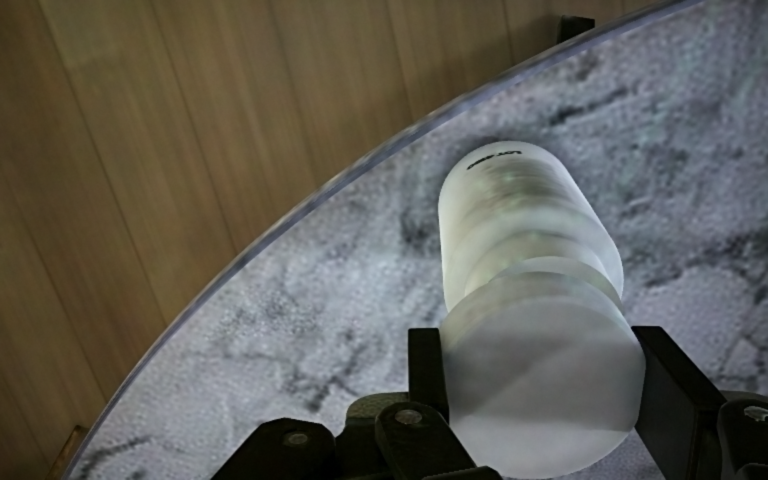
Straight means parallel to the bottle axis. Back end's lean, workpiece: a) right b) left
a
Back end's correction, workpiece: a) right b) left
b
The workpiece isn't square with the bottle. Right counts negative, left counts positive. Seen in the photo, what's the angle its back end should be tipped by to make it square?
3°
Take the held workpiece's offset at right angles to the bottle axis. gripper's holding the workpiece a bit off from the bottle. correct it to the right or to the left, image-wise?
to the right
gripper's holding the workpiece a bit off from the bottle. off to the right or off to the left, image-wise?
to the left
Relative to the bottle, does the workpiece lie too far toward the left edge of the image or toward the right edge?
It lies too far toward the left edge.
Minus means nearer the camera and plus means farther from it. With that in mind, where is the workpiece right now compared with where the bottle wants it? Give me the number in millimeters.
-5.6 mm
